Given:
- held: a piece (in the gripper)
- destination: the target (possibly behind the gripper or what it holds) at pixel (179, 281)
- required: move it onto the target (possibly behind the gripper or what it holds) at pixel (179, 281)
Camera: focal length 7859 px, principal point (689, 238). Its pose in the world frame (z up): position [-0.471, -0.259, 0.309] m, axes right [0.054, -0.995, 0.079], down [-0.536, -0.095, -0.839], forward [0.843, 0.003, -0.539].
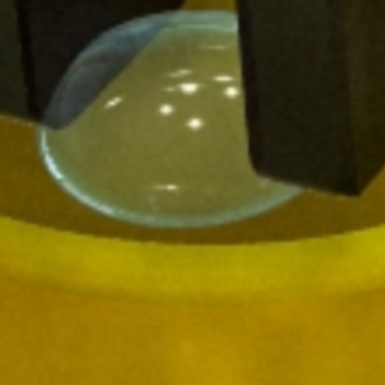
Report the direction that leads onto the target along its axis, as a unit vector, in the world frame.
[0.00, 0.00, -1.00]
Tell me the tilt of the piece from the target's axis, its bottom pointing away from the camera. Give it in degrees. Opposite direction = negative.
+5
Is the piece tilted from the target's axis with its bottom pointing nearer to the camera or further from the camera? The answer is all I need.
Further
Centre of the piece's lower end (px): (194, 153)
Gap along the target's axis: 10 mm
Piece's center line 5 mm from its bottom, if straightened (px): (197, 90)
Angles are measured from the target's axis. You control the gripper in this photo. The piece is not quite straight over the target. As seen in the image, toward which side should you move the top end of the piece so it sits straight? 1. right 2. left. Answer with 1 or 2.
1
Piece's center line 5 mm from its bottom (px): (187, 93)
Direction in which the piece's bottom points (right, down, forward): [0.05, 0.79, 0.61]
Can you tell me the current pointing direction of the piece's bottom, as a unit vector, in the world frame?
[0.09, -0.12, -0.99]
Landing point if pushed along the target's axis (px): (187, 276)
